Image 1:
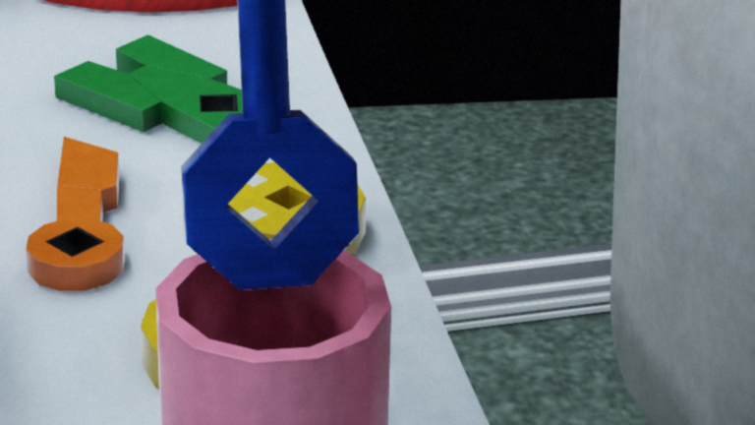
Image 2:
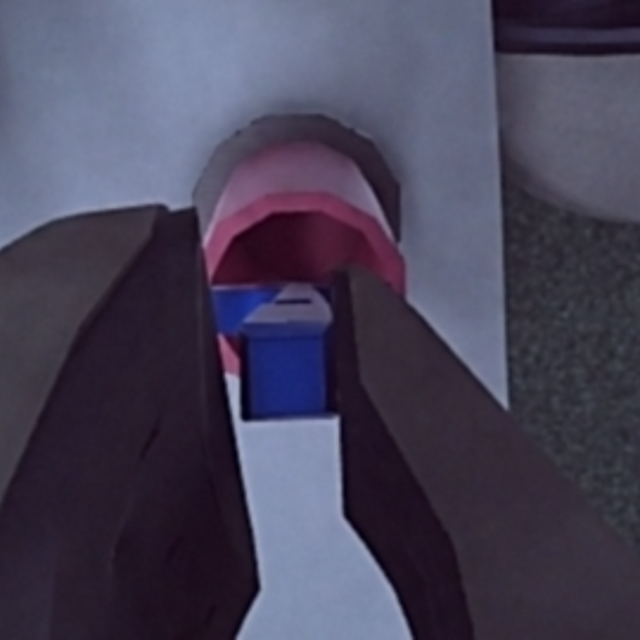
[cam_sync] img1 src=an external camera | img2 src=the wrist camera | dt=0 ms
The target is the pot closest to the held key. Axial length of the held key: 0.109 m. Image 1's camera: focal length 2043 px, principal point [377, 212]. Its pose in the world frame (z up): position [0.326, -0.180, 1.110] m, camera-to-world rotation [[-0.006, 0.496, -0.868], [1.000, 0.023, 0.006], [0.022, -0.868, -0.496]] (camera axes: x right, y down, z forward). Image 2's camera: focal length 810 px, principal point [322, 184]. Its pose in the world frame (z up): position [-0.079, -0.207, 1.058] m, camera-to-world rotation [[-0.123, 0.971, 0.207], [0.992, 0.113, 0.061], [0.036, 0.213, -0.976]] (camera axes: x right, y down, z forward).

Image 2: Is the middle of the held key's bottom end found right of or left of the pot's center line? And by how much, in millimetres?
Right, 0.1 mm
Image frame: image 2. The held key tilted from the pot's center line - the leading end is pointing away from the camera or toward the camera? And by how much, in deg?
Away, 17°
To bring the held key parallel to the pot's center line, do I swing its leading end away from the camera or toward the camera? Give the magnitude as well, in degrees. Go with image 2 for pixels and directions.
Toward, 17°
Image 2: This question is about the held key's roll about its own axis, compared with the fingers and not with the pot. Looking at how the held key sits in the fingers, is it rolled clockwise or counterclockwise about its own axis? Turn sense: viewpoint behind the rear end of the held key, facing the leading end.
Clockwise
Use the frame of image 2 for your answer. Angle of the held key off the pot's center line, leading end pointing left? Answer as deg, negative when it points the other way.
-1
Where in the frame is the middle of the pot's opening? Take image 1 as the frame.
[273, 296]
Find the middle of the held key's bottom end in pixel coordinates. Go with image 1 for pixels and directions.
[273, 283]
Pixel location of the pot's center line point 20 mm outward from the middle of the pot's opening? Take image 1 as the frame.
[273, 209]
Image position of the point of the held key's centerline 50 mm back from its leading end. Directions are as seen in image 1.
[262, 33]
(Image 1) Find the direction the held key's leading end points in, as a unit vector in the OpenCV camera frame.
[0.03, 0.98, 0.22]
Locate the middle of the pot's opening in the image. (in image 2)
[300, 296]
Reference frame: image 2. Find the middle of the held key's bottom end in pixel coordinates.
[301, 301]
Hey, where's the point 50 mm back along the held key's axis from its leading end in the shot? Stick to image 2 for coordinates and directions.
[297, 318]
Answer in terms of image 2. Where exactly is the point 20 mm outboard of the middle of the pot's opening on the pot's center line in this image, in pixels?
[301, 332]
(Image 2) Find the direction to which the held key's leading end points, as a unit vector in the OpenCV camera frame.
[-0.02, 0.09, 1.00]
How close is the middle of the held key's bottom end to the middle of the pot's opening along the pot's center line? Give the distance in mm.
3.1 mm
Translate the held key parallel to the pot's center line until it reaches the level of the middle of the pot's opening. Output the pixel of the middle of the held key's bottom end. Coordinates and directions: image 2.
[301, 295]
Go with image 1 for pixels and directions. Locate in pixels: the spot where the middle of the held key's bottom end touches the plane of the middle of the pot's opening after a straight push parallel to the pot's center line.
[273, 296]
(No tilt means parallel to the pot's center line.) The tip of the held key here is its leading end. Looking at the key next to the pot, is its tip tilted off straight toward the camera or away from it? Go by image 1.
Its tip is tilted off toward the camera.
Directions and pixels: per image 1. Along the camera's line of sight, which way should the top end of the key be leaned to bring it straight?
Toward the camera
